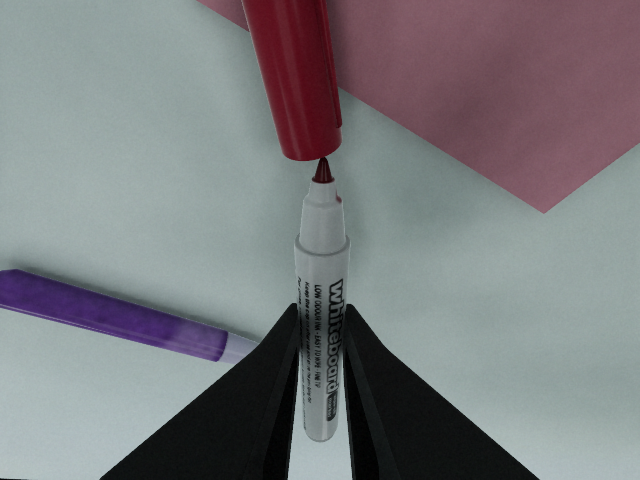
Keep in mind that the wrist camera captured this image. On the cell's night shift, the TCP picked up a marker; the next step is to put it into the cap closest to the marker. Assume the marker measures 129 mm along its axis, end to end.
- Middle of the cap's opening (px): (311, 144)
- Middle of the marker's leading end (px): (323, 155)
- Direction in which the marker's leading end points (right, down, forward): [0.01, -0.84, -0.55]
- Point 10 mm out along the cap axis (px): (318, 177)
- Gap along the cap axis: 1.9 mm
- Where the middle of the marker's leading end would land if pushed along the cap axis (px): (322, 148)
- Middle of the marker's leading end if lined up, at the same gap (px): (313, 150)
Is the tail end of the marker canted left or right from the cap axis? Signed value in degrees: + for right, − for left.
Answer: -11
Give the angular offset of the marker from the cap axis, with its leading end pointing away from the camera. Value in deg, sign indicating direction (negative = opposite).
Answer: 11
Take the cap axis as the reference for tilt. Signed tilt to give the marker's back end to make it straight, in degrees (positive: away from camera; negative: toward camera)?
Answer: +11°
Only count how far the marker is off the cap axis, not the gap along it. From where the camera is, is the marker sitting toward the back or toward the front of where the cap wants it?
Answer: front
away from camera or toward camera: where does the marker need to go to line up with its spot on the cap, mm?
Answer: away from camera, 3.3 mm
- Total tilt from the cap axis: 16°
